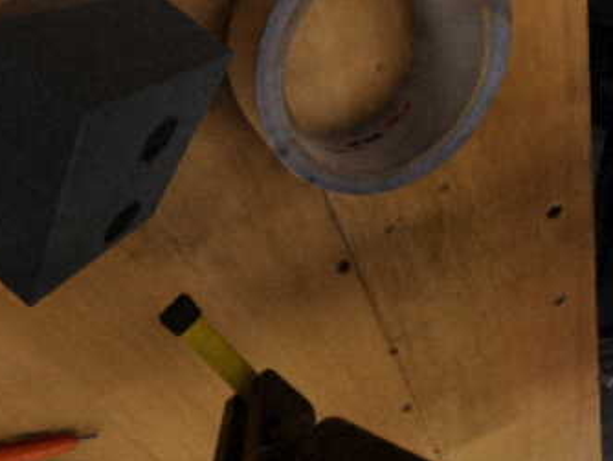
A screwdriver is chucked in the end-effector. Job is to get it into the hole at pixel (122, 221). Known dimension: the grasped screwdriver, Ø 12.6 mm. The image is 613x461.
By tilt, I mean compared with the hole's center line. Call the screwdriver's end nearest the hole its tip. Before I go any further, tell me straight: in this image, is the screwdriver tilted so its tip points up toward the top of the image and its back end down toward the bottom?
Yes
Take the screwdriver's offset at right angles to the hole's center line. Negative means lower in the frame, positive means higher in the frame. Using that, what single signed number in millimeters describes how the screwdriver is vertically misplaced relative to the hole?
-10.7 mm
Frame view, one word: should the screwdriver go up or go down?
up
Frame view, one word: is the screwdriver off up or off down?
down
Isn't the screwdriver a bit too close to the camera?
Yes
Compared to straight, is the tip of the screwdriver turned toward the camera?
Yes
